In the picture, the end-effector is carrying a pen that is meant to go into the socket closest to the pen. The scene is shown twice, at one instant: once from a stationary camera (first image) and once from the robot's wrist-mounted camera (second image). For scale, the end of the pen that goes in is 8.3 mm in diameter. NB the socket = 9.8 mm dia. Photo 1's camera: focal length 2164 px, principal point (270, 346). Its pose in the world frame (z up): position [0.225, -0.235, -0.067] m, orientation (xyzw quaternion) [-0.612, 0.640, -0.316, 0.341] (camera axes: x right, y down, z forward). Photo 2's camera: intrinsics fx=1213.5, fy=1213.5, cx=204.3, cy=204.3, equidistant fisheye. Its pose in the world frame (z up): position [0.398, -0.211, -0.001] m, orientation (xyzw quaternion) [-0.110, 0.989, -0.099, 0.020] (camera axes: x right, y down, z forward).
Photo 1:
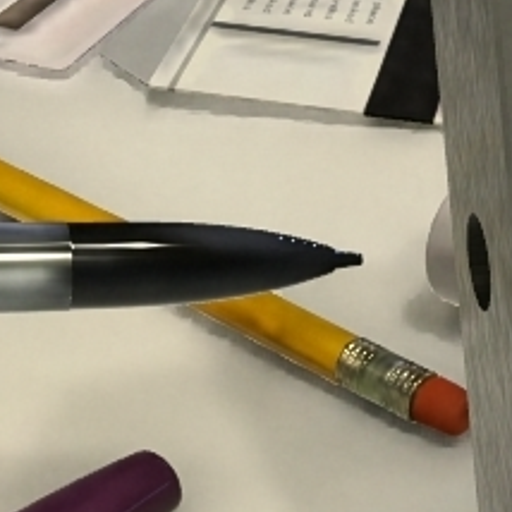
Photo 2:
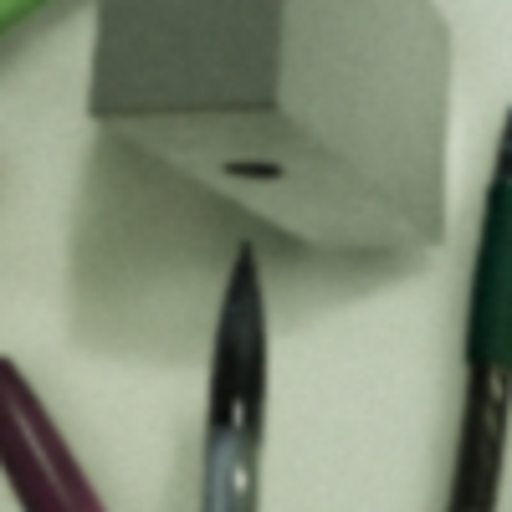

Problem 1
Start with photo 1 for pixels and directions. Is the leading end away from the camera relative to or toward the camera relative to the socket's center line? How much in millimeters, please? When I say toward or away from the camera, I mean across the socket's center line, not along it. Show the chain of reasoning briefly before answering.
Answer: Photo 1: leading end at (361, 259), socket at (478, 262)
Photo 2: leading end at (246, 242), socket at (253, 170)
Let g be the gap along the axis, d the offset away from photo 1's camera, and s the offset downward in photo 1
s ≈ -1.8 mm
In photo 1 it looks 11.2 mm out along the axis: 0.98 g + 0.2 d = 11.2
In photo 2 it looks -0.3 mm across the axis (right is positive): -0.84 d + 0.54 s = -0.3
Solving: g = 11.6 mm, d = -0.8 mm
Answer: Toward, 0.8 mm
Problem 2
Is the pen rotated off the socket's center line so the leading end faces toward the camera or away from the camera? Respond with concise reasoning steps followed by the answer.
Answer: If it were straight, the pen would be seen about 81° from end-on
It's seen about 76° from end-on
Its rear end leans 81 - 76 = 5° toward the camera, so its leading end points away from the camera
Answer: Away
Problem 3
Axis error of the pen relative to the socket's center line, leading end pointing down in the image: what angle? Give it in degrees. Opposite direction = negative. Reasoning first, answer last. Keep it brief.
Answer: Leading end at (361, 259)
30 mm back along its center line: (51, 266)
If it were straight, that would be at (53, 299)
The difference has a component of 32.5 px up in the image
At about 10.55 px/mm, that's 32.5 / 10.55 = 3.1 mm
Its rear end leans asin(3.1 / 30) = 6° that way, so its leading end points down in the image
Answer: 6
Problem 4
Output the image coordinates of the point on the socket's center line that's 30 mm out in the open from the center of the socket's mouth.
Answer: (175, 302)
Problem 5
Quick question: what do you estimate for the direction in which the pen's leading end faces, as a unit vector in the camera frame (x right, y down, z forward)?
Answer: [0.98, -0.03, 0.19]
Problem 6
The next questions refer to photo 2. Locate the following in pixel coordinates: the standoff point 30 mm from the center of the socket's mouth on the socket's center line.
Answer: (239, 366)
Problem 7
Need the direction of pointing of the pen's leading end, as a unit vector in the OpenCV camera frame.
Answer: [0.07, -0.94, 0.33]
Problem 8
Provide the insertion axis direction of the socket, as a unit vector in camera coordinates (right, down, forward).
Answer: [0.08, -0.98, 0.20]
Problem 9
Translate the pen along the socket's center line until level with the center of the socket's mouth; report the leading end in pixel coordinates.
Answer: (251, 167)
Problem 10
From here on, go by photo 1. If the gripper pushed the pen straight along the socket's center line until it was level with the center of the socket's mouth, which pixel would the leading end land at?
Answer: (477, 244)
